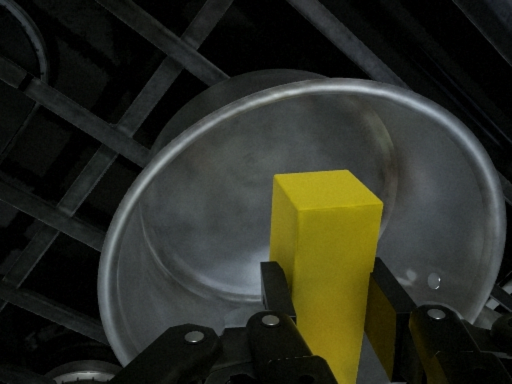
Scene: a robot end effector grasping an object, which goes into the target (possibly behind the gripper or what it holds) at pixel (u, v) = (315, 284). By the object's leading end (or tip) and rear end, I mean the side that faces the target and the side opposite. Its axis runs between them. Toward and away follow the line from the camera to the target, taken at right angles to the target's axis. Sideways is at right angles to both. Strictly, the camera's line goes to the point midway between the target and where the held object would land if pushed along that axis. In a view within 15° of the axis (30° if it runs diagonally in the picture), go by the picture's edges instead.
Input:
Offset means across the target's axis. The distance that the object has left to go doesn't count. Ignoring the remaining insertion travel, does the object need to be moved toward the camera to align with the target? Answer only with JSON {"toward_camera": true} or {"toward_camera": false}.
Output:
{"toward_camera": false}

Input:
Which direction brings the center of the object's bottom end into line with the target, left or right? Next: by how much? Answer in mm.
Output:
Right, 2.8 mm

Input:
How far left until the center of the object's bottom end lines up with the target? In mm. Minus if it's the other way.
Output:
-2.8
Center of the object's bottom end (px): (302, 274)
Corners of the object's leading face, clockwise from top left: (273, 173), (348, 168), (326, 355), (263, 365)
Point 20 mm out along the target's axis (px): (332, 320)
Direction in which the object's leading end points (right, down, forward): [-0.24, -0.41, 0.88]
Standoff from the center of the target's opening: 2.7 mm
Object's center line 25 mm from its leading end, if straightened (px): (323, 320)
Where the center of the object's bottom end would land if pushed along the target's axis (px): (300, 270)
